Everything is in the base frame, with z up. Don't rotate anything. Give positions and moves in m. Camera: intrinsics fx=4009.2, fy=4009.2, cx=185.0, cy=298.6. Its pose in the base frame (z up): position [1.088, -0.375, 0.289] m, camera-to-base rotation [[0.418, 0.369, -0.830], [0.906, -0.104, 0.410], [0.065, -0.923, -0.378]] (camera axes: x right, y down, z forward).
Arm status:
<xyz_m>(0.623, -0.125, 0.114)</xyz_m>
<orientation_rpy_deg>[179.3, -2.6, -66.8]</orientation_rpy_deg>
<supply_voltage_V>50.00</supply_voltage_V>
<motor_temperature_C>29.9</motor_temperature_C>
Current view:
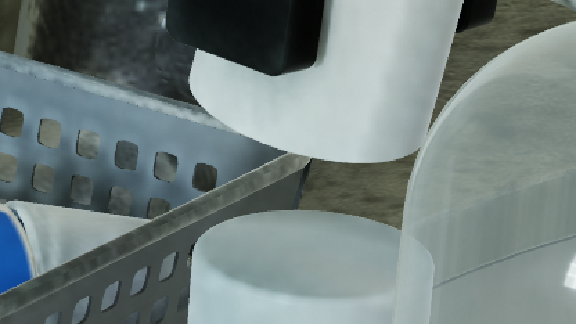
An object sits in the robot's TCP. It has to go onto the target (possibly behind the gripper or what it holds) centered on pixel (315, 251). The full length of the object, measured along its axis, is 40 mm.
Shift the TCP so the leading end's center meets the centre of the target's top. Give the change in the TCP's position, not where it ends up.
(0.002, 0.002, -0.021)
